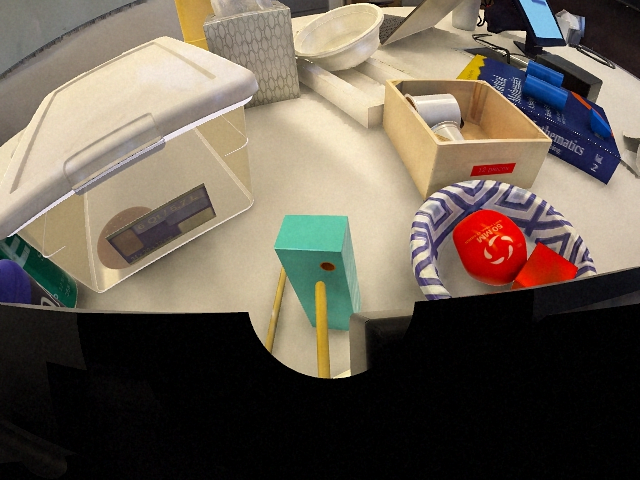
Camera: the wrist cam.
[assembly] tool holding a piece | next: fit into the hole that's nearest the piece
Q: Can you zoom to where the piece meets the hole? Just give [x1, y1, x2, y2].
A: [260, 230, 360, 330]
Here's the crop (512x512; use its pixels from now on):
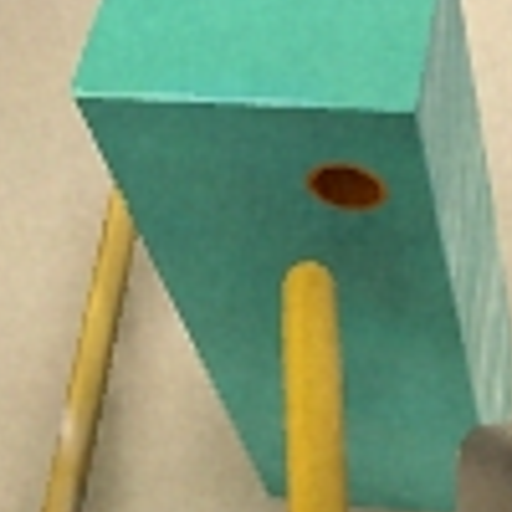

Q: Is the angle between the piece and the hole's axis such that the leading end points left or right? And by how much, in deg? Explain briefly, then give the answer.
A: Leading end at (308, 272)
10 mm back along its center line: (312, 374)
If it were straight, that would be at (286, 372)
The difference has a component of 26.3 px right
At about 11.89 px/mm, that's 26.3 / 11.89 = 2.2 mm
Its back end leans asin(2.2 / 10) = 13° that way, so its leading end points left
Answer: 13° left

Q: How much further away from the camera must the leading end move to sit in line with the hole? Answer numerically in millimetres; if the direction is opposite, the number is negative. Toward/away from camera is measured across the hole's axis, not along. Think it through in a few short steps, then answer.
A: Leading end at (308, 272), hole at (346, 187)
Gap along the axis ≈ 6.5 mm
Pushed straight in, it lands at (322, 210)
Its miss has a component of 27.8 px farther from the camera
Scale that way ≈ 6.03 px/mm
Offset = 27.8 / 6.03 = 4.6 mm
Answer: -4.6

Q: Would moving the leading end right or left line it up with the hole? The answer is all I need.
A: right
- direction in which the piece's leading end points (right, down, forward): [-0.03, -0.78, 0.62]
